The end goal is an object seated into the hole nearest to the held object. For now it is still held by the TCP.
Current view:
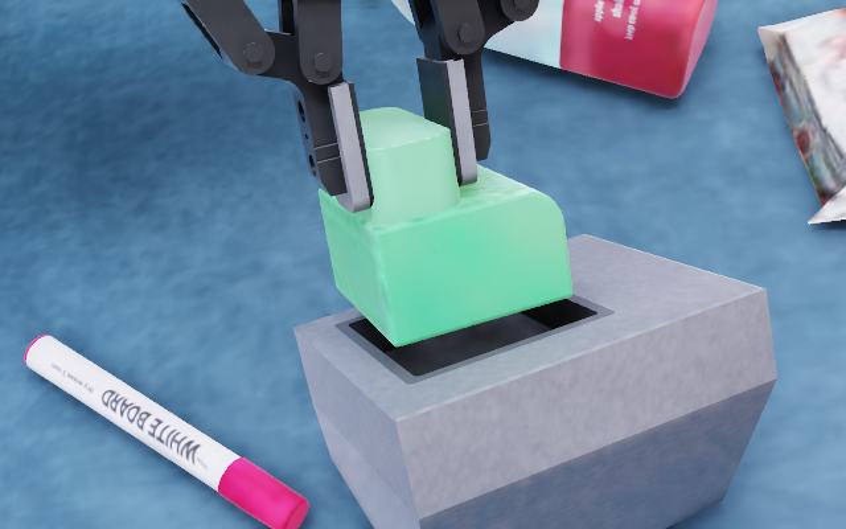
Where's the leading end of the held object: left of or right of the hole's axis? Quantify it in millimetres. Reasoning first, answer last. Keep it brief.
Leading end at (448, 292), hole at (465, 319)
Gap along the axis ≈ 9.5 mm
Pushed straight in, it lands at (454, 319)
Its miss has a component of 11.4 px left
Scale that way ≈ 3.02 px/mm
Offset = 11.4 / 3.02 = 3.8 mm
Final answer: 3.8 mm left
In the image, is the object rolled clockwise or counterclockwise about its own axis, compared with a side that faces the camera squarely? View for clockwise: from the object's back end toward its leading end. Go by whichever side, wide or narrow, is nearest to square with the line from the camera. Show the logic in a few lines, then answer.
Across its leading end, its midline runs from (362, 317) to (530, 270)
Square to the camera, that would run from (358, 307) to (538, 278)
So it's rolled about 19° counterclockwise
Final answer: Counterclockwise
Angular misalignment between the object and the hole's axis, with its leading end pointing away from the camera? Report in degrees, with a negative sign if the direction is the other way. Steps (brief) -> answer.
If it were straight, the object would be seen about 73° from end-on
It's seen about 69° from end-on
Its back end leans 73 - 69 = 4° towards the camera, so its leading end points away from the camera
Final answer: 4
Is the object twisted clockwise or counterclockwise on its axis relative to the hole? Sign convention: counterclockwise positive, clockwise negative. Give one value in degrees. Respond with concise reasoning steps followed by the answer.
Across its leading end, its midline runs from (362, 317) to (530, 270)
Matched to the hole, that would run from (363, 317) to (528, 269)
So it's rolled about 2° clockwise
Final answer: -2
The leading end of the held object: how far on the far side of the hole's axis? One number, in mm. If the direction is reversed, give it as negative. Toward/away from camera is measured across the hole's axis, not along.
1.8
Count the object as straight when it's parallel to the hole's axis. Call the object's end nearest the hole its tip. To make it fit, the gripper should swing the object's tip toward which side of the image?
Right
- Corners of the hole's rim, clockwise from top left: (346, 324), (505, 272), (600, 313), (415, 377)
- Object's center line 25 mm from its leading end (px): (437, 221)
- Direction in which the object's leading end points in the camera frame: [0.15, 0.93, 0.32]
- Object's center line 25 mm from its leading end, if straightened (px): (433, 220)
